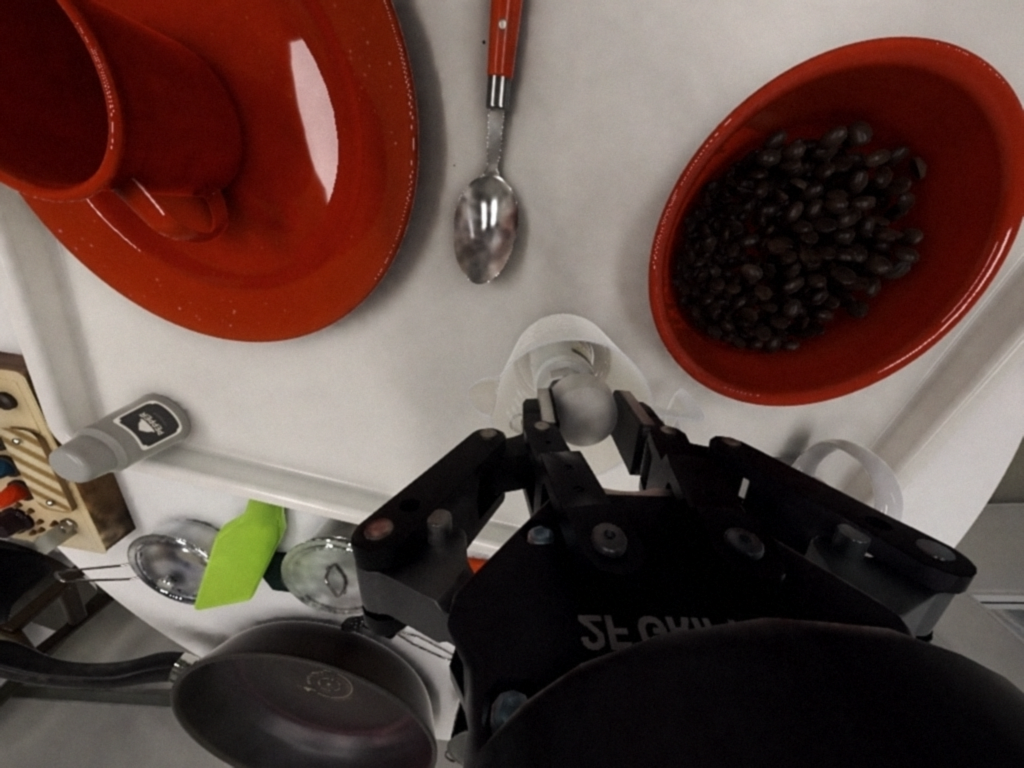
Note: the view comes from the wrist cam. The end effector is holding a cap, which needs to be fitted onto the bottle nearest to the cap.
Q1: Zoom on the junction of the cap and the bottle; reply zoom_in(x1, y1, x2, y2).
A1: zoom_in(490, 320, 650, 480)
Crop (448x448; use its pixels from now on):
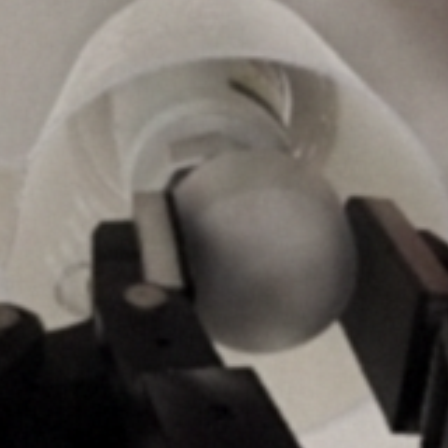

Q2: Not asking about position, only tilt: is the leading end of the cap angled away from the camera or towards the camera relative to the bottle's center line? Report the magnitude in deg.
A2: Away, 3 deg

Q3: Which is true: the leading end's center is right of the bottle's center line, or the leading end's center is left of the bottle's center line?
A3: Right

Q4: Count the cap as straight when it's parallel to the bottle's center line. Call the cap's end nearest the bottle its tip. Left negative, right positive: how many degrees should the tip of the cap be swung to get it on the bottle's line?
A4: 4°

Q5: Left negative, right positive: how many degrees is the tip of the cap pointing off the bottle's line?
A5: -4°

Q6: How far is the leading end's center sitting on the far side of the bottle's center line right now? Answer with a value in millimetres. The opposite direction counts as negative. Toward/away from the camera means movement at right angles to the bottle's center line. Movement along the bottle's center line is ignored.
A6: -7

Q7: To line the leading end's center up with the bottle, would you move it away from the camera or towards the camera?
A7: Away

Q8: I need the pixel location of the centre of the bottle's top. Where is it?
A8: (212, 212)

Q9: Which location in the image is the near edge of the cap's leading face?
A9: (236, 151)

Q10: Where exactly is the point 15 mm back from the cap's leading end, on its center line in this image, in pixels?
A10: (267, 279)

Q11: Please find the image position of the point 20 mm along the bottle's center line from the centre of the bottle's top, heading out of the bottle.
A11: (218, 261)

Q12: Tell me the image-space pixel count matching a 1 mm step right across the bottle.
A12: 5.1

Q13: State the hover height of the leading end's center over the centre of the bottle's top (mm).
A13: 28 mm

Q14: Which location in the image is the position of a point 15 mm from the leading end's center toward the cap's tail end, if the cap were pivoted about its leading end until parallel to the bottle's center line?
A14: (260, 284)

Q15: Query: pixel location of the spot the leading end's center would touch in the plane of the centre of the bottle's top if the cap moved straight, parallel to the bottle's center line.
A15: (237, 174)

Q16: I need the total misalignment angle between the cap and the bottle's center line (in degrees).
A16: 5 deg
